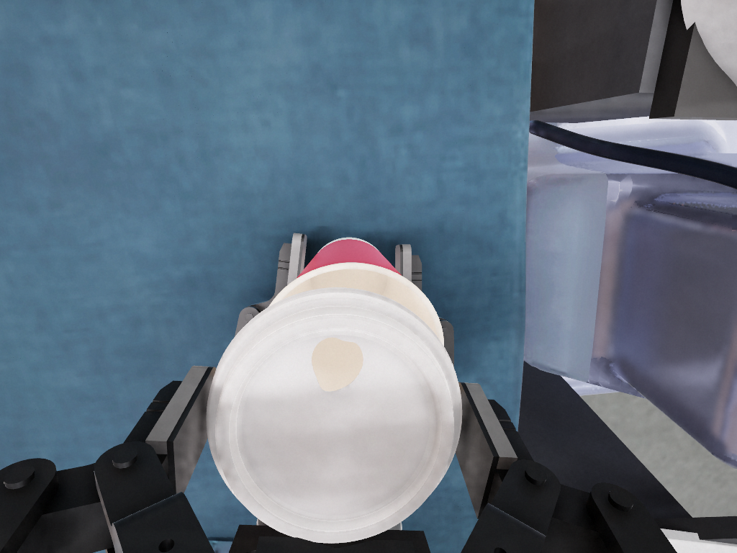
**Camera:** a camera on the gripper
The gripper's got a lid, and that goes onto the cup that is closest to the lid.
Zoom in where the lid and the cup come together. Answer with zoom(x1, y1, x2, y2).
zoom(30, 93, 490, 553)
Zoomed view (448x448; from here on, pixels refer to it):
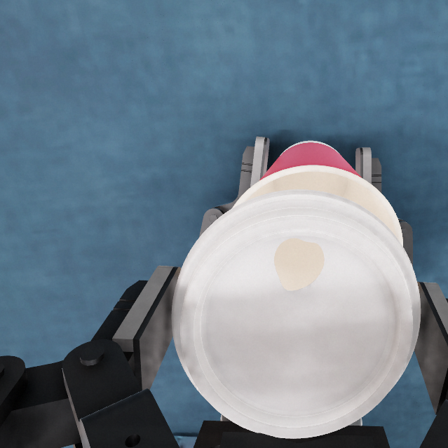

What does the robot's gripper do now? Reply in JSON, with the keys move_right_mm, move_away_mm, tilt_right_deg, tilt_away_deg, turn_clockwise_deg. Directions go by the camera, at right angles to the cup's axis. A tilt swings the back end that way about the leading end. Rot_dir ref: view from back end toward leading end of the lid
{"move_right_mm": 5.1, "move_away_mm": -0.3, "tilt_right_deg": -1, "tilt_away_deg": 12, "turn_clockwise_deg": 0}

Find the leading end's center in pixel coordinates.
(299, 310)

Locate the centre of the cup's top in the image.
(312, 254)

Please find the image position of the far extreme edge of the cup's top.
(312, 331)

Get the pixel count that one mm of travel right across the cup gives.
2.3

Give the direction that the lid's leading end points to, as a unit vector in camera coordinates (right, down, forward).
[-0.08, -0.09, 0.99]

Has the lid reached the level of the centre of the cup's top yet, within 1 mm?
no

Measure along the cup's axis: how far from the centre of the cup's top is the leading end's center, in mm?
39 mm

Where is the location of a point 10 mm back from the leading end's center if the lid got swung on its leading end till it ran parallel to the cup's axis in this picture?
(298, 329)

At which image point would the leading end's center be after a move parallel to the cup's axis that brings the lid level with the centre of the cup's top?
(300, 255)

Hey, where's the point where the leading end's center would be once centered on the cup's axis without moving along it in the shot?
(314, 309)

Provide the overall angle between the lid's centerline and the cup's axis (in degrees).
12
